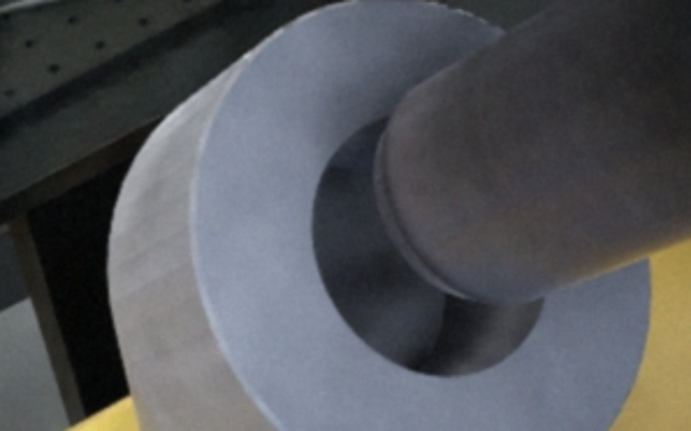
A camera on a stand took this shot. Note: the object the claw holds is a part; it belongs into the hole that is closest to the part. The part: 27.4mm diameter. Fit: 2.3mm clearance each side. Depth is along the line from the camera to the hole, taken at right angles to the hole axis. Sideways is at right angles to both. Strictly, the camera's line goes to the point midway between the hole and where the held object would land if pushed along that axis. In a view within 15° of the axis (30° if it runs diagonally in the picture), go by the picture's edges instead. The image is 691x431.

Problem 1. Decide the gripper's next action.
Tilt the part's tail end 9 degrees nearer to the camera, pivoting on its leading end. Move the part 3.4 mm toward the bottom of the picture. Then slide it straight in.
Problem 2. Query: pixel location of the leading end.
(455, 201)
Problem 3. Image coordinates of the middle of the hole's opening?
(433, 242)
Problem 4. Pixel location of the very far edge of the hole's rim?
(534, 198)
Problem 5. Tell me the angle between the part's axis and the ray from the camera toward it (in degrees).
48 degrees
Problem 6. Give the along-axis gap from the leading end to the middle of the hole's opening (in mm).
5.0 mm
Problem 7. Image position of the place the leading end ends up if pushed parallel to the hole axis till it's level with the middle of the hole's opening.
(430, 212)
